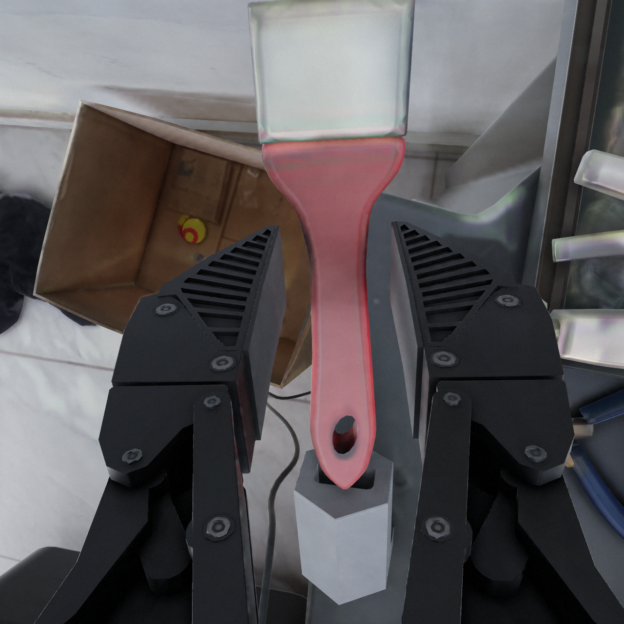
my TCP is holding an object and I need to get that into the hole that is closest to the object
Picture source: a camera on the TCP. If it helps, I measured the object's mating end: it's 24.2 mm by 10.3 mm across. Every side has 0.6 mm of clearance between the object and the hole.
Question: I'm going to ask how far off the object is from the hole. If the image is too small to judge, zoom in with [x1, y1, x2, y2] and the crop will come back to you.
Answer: [220, 324, 520, 624]
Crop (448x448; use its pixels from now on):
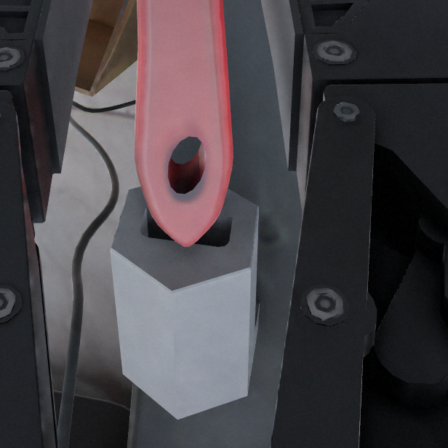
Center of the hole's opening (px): (186, 226)
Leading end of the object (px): (186, 235)
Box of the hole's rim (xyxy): [138, 205, 233, 248]
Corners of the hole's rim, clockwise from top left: (146, 205), (233, 216), (227, 248), (138, 235)
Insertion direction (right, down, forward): [0.05, 0.85, 0.52]
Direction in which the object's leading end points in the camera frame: [0.05, 0.85, 0.52]
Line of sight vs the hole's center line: 42°
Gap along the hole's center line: 9.5 mm
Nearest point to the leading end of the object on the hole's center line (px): (185, 202)
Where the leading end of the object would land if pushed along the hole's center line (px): (186, 259)
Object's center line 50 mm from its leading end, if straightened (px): (181, 88)
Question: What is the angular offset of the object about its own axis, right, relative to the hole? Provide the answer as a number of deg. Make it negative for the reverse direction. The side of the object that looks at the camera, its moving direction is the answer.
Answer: +11
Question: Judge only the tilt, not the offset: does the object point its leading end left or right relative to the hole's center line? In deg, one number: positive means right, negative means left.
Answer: 0
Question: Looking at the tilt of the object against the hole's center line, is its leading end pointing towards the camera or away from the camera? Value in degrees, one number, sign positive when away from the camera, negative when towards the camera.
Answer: 0
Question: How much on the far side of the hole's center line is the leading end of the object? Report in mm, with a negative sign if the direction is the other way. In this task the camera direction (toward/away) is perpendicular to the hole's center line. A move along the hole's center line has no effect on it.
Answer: -11.6
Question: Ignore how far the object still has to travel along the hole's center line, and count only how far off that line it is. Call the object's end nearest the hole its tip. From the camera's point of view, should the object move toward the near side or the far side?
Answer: Toward the far side.
